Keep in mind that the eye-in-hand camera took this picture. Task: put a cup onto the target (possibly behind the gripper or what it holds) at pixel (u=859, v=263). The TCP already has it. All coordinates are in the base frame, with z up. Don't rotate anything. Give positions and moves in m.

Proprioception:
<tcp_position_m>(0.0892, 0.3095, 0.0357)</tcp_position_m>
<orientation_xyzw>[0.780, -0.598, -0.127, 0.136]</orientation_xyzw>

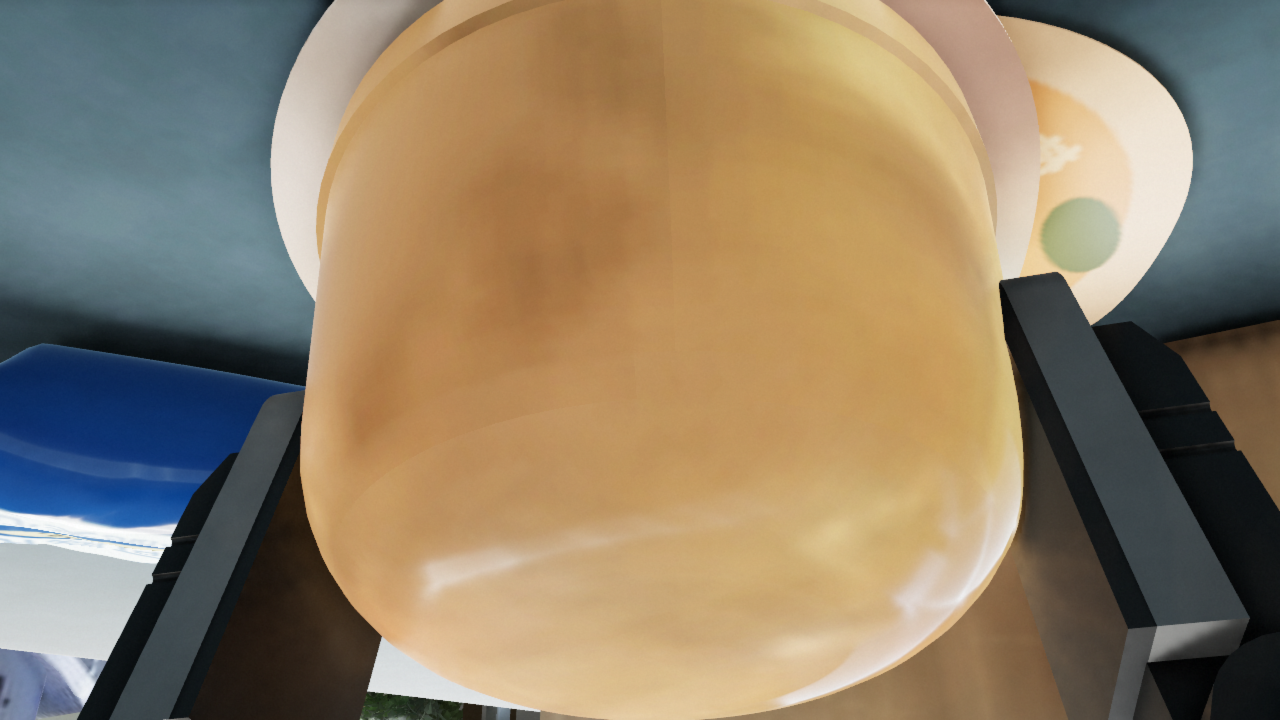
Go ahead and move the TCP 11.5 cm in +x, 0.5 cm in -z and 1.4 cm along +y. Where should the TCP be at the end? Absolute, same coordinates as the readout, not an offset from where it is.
(0.2042, 0.3235, 0.0307)
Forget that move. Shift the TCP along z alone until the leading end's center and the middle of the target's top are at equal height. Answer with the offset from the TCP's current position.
(0.0000, 0.0000, -0.0091)
